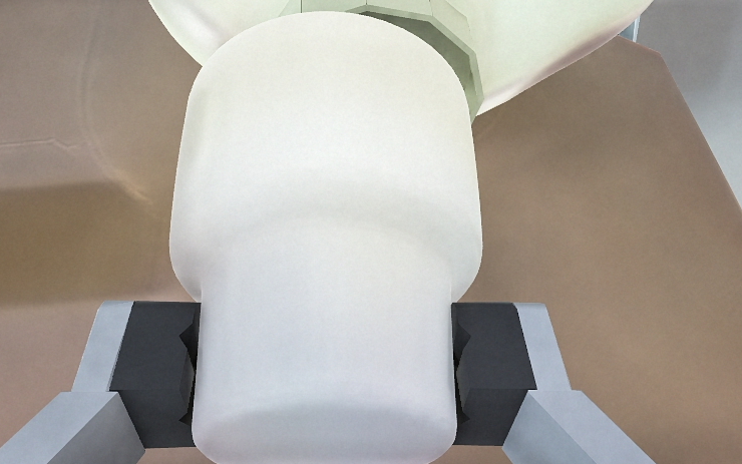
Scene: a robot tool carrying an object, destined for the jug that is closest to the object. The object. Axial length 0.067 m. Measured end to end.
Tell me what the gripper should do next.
Tilt the object's rear end 2° right, pivoting on its leading end. Move the object 9.0 mm right and 3.8 mm farther from the camera. Then slide it straight on.
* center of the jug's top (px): (369, 106)
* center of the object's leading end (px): (329, 128)
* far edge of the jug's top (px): (372, 181)
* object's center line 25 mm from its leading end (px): (328, 222)
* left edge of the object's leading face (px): (193, 133)
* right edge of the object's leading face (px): (466, 122)
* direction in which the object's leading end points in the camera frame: [-0.02, -0.81, 0.59]
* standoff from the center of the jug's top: 10.0 mm
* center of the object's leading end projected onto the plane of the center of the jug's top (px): (328, 96)
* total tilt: 2°
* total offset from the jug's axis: 9.8 mm
